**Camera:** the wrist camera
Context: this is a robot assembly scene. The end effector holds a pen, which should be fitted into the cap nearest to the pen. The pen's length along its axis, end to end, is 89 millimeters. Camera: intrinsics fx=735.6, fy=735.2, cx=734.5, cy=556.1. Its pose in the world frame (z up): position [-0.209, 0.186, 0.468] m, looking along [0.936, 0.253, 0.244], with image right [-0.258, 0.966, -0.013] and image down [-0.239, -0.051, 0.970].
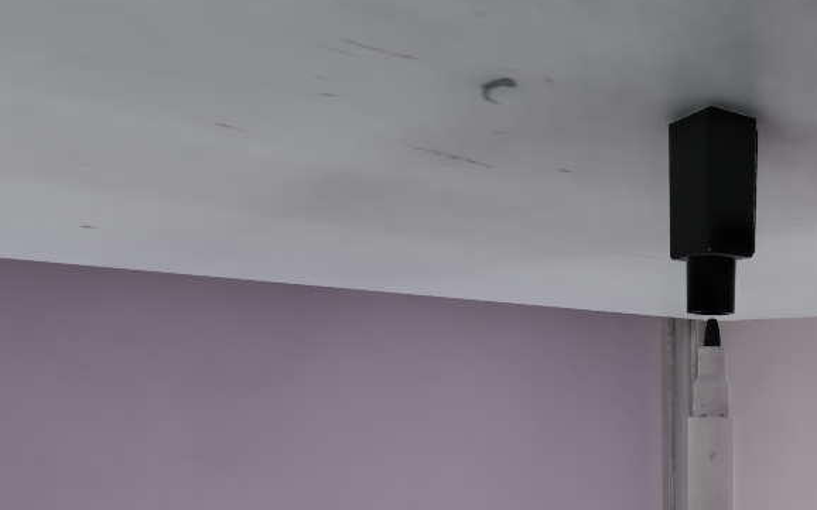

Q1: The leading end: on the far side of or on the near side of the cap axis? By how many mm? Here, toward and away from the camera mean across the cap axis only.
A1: Hard to tell from this view: probably between 5.0 mm to the near side and 10.0 mm to the far side. A closer look or another angle would help.

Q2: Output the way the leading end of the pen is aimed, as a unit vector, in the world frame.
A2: [0.08, 0.02, -1.00]

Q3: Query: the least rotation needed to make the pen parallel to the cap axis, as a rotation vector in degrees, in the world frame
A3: [-1, 5, 0]

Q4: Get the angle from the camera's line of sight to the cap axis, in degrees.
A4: 86°

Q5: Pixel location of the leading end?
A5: [712, 318]

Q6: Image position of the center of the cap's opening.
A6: [710, 313]

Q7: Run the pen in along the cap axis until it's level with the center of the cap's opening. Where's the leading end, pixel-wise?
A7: [712, 312]

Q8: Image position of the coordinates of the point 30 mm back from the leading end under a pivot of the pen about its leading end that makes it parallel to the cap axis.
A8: [711, 477]

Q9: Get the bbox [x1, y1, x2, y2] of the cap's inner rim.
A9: [691, 311, 729, 314]

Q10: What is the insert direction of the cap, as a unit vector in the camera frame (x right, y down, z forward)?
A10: [0.01, -0.97, -0.24]

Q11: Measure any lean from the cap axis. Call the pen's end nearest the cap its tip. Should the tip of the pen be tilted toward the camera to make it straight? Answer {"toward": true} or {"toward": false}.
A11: {"toward": true}

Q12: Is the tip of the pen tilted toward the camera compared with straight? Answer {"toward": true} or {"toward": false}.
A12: {"toward": false}

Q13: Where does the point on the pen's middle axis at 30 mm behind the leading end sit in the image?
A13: [711, 478]

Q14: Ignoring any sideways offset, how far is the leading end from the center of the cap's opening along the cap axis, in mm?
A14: 1.2 mm

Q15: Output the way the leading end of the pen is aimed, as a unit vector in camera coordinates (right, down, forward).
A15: [0.01, -0.99, -0.16]
